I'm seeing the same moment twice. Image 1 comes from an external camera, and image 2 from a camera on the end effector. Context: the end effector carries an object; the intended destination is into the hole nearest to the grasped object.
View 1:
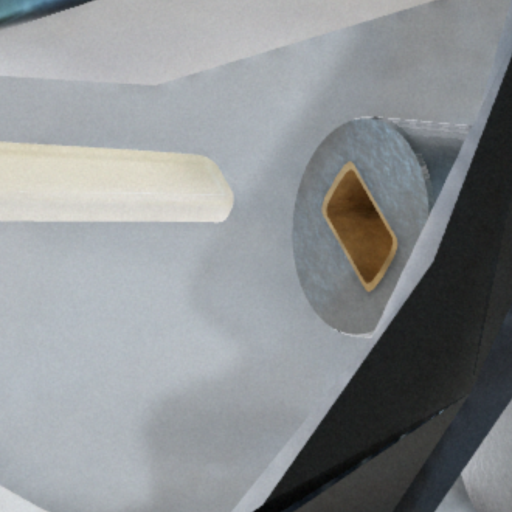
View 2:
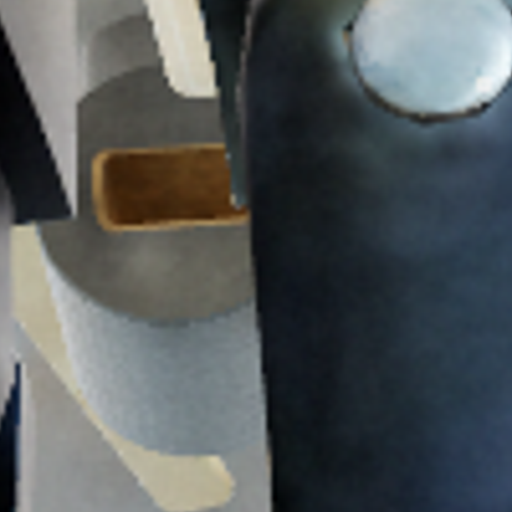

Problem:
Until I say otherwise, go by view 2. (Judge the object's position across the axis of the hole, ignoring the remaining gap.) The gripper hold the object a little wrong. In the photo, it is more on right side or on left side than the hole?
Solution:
Right side
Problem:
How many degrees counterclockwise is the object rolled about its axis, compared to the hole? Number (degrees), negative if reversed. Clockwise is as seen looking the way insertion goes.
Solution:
0.1
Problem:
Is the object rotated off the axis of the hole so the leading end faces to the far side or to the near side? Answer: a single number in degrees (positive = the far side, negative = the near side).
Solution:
0.3
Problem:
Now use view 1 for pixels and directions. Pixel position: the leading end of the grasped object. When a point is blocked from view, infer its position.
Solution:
(221, 189)
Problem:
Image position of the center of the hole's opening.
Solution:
(359, 226)
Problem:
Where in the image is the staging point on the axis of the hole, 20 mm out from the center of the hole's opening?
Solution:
(191, 213)
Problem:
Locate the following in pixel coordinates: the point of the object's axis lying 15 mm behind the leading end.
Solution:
(93, 181)
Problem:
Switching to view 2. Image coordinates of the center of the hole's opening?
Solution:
(176, 186)
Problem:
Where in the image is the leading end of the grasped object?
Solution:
(221, 81)
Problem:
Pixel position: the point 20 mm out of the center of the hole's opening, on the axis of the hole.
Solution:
(155, 47)
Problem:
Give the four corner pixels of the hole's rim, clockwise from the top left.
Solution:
(101, 156), (248, 145), (252, 216), (102, 227)
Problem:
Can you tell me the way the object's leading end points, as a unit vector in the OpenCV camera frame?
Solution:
[0.05, 0.57, 0.82]
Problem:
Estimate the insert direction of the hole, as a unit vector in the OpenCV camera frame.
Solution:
[0.01, 0.58, 0.81]
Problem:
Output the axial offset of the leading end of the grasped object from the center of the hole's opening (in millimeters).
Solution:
14.4
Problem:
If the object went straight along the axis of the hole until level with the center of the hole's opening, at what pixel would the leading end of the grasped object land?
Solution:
(231, 178)
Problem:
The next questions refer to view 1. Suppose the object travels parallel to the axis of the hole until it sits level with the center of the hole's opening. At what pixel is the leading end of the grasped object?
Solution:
(340, 198)
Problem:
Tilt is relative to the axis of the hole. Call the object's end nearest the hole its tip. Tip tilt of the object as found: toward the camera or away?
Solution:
As found, the tip is tilted 1.8° away from the camera.
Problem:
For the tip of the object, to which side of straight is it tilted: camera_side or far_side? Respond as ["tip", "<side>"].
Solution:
["tip", "far_side"]
